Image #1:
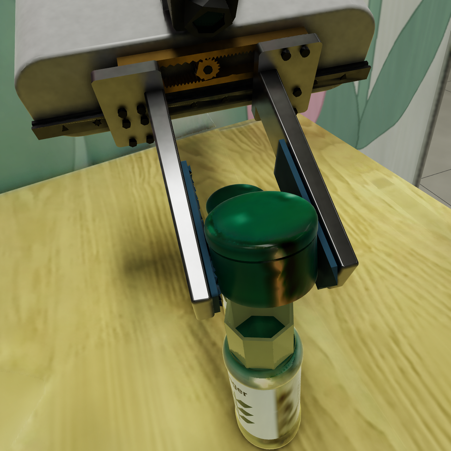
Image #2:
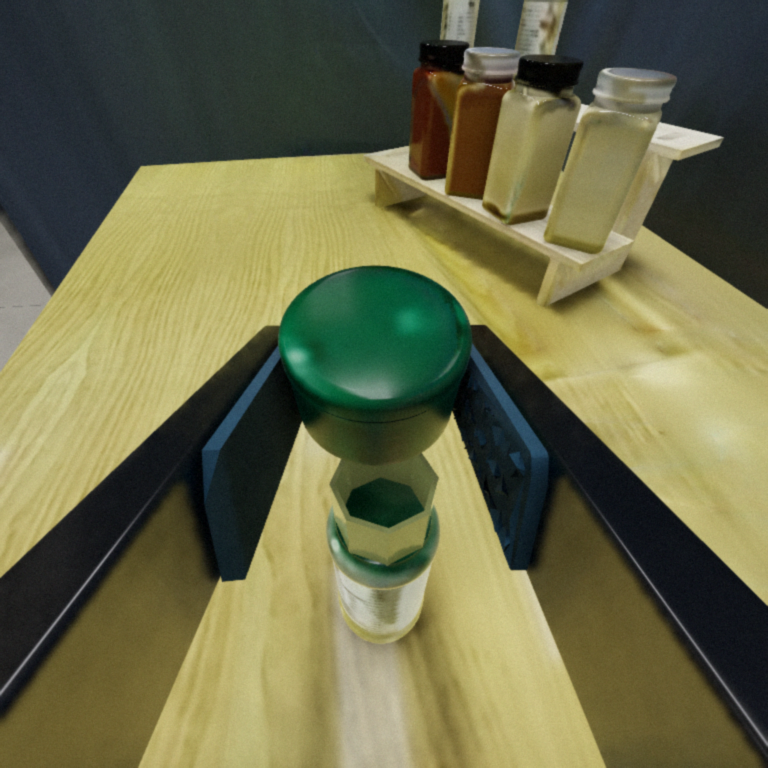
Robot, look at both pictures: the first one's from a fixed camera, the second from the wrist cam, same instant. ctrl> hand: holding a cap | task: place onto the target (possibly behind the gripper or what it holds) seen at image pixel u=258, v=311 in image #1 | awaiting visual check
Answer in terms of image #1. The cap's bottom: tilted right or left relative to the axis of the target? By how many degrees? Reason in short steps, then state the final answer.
Bottom at (265, 273)
20 mm back along its center line: (260, 223)
If it were straight, that would be at (262, 228)
The difference has a component of 2.2 px left
At about 3.25 px/mm, that's 2.2 / 3.25 = 0.7 mm
Its back end leans asin(0.7 / 20) = 2° that way, so its bottom points right
Answer: right, 2°

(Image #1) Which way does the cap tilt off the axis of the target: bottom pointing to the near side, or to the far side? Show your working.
Bottom at (265, 273)
20 mm back along its center line: (260, 223)
If it were straight, that would be at (262, 228)
The difference has a component of 6.2 px to the far side
At about 2.09 px/mm, that's 6.2 / 2.09 = 3.0 mm
Its back end leans asin(3.0 / 20) = 9° that way, so its bottom points to the near side
Answer: near side

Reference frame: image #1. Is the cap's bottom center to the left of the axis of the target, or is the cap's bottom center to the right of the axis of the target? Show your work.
Bottom at (265, 273), target at (258, 311)
Gap along the axis ≈ 27.1 mm
Pushed straight on, it lands at (268, 320)
Its miss has a component of 9.0 px right
Scale that way ≈ 2.56 px/mm
Offset = 9.0 / 2.56 = 3.5 mm
Answer: right

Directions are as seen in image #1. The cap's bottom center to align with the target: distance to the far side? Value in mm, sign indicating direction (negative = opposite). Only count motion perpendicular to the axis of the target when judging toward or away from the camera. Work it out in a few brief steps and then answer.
Image #1: bottom at (265, 273), target at (258, 311)
Image #2: bottom at (375, 395), target at (384, 480)
Let g be the gap along the axis, d the offset away from image #1's camera, and s the offset to the right in image #1
s ≈ 3.5 mm
In image #1 it looks 12.5 mm out along the axis: 0.6 g + 0.8 d - 0.02 s = 12.5
In image #2 it looks 18.5 mm out along the axis: 0.51 g - 0.84 d + 0.17 s = 18.5
Solving: g = 27.3 mm, d = -4.8 mm
Answer: 4.8
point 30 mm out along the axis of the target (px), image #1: (254, 258)
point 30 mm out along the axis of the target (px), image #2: (386, 405)
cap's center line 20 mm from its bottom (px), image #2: (375, 335)
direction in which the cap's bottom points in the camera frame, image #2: [-0.01, 0.58, 0.81]
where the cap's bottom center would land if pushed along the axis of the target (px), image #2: (376, 463)

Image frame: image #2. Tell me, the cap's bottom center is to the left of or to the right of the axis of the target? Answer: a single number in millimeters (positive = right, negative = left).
-2.4

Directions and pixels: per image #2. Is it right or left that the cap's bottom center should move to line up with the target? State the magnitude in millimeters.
right, 2.4 mm
